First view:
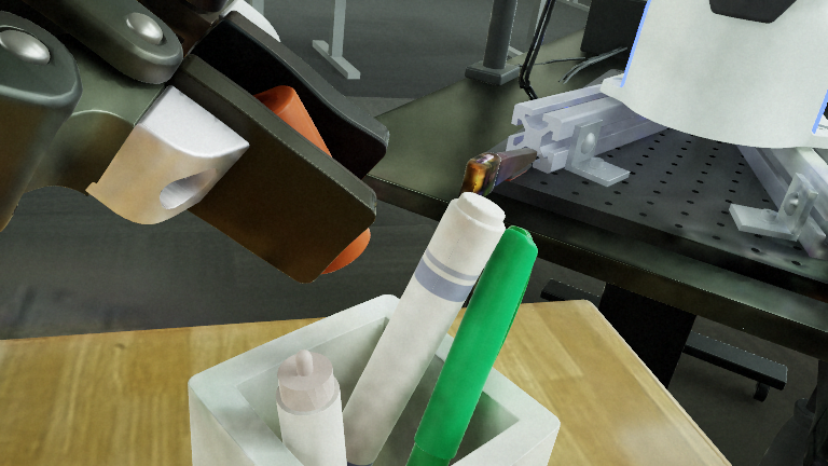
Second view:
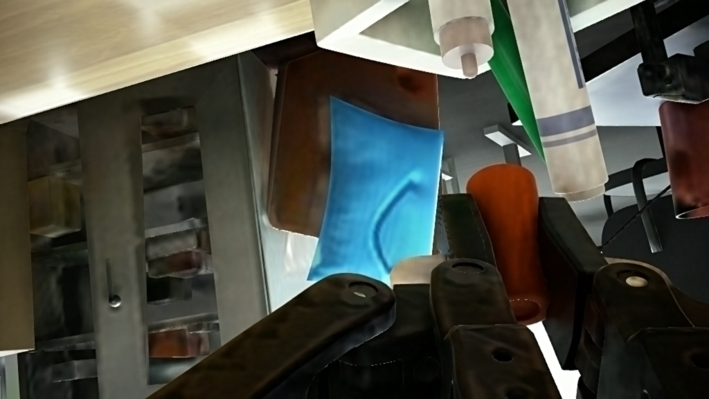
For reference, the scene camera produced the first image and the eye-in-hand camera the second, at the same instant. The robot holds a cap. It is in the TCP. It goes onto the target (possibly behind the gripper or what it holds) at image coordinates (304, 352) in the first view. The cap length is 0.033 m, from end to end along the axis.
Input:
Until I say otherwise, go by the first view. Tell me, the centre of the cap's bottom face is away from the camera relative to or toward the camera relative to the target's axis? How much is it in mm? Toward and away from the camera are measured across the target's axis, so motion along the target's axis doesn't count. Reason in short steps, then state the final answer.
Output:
The first view: leading end at [334, 247], target at [304, 352]
The second view: leading end at [500, 185], target at [471, 77]
Let g be the gap along the axis, d the offset away from the first view's camera, and s the offset to the right in the first view
s ≈ 4.8 mm
In the first view it looks 20.7 mm out along the axis: 0.77 g + 0.64 d - 0.01 s = 20.7
In the second view it looks 1.7 mm across the axis (right is positive): 1.0 d - 0.08 s = 1.7
Solving: g = 25.2 mm, d = 2.1 mm
Final answer: away, 2.1 mm

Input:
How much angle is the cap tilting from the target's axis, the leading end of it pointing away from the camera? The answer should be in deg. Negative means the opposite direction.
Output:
5

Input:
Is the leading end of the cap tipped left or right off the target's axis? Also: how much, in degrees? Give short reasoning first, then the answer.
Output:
Leading end at [334, 247]
10 mm back along its center line: [312, 209]
If it were straight, that would be at [337, 203]
The difference has a component of 24.6 px left
At about 5.24 px/mm, that's 24.6 / 5.24 = 4.7 mm
Its back end leans asin(4.7 / 10) = 28° that way, so its leading end points right
Final answer: right, 28°

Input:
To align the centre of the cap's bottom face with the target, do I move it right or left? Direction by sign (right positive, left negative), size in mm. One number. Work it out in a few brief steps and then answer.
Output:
Leading end at [334, 247], target at [304, 352]
Gap along the axis ≈ 25.3 mm
Pushed straight on, it lands at [326, 346]
Its miss has a component of 22.2 px right
Scale that way ≈ 4.64 px/mm
Offset = 22.2 / 4.64 = 4.8 mm
Final answer: -4.8
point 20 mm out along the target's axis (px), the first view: [308, 274]
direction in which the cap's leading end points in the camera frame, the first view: [0.35, 0.75, 0.56]
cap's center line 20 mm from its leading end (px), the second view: [511, 257]
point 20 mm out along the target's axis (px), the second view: [487, 160]
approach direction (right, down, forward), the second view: [-0.15, -0.97, 0.20]
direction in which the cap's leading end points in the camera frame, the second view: [0.01, -0.78, 0.62]
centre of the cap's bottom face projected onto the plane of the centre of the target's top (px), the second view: [480, 82]

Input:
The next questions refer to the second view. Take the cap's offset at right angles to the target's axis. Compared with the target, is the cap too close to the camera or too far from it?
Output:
Too far
